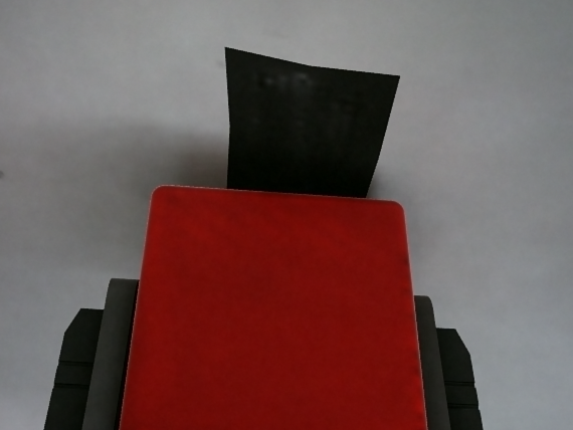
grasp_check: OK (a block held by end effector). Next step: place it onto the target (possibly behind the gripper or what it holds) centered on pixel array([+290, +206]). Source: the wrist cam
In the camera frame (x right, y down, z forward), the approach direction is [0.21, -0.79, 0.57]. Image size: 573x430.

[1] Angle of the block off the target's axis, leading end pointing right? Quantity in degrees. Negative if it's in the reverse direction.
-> -11

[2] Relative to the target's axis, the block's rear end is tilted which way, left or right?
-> Right

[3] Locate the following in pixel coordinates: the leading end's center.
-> [268, 249]

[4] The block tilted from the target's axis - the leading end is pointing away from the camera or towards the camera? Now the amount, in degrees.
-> 1° towards

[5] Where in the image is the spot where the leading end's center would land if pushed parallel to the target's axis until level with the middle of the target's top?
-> [277, 211]

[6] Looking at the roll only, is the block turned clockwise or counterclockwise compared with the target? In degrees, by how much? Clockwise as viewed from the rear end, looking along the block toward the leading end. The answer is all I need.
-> 2° clockwise

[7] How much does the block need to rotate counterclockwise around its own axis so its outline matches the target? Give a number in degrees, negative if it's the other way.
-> 2

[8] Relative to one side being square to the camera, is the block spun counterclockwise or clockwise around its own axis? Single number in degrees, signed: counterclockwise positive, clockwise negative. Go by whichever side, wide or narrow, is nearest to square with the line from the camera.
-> -5

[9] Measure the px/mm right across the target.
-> 4.6

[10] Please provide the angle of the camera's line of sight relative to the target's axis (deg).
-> 56

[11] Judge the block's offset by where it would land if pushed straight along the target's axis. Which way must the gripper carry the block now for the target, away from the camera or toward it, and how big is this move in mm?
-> Toward the camera, 3 mm.

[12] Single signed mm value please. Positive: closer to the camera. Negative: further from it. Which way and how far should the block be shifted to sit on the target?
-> 3
